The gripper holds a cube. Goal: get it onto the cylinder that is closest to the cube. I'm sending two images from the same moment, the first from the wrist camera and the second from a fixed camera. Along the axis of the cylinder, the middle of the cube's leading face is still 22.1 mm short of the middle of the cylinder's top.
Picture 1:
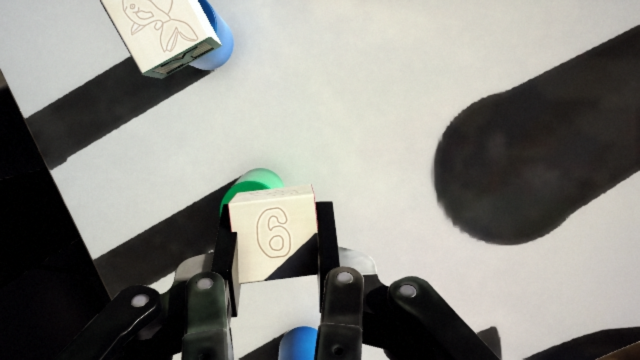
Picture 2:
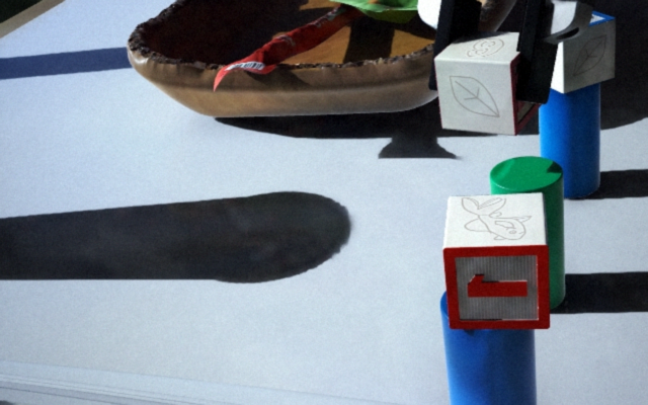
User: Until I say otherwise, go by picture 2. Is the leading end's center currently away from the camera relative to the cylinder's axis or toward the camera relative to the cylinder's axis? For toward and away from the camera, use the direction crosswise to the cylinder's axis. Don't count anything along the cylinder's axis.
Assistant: Away
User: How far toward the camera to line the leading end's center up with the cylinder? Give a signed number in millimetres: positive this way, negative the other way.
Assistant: 6.4
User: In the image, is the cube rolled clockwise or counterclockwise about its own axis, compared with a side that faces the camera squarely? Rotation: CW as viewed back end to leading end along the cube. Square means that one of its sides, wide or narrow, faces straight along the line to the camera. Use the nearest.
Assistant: Clockwise
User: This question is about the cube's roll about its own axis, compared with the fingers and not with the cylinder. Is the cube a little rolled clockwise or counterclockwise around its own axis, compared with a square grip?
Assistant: Counterclockwise
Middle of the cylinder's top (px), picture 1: (250, 213)
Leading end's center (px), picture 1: (278, 223)
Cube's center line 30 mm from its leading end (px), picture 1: (275, 240)
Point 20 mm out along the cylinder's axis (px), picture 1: (245, 222)
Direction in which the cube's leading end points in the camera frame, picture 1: [-0.05, -0.11, 0.99]
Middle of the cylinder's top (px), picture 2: (526, 172)
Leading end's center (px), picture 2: (492, 116)
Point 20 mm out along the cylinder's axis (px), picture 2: (524, 126)
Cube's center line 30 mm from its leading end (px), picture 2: (487, 45)
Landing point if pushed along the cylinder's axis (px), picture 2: (495, 166)
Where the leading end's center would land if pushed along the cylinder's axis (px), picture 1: (280, 212)
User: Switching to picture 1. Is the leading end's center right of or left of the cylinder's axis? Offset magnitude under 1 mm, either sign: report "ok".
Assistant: Right
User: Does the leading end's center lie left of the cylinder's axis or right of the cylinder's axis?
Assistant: Right
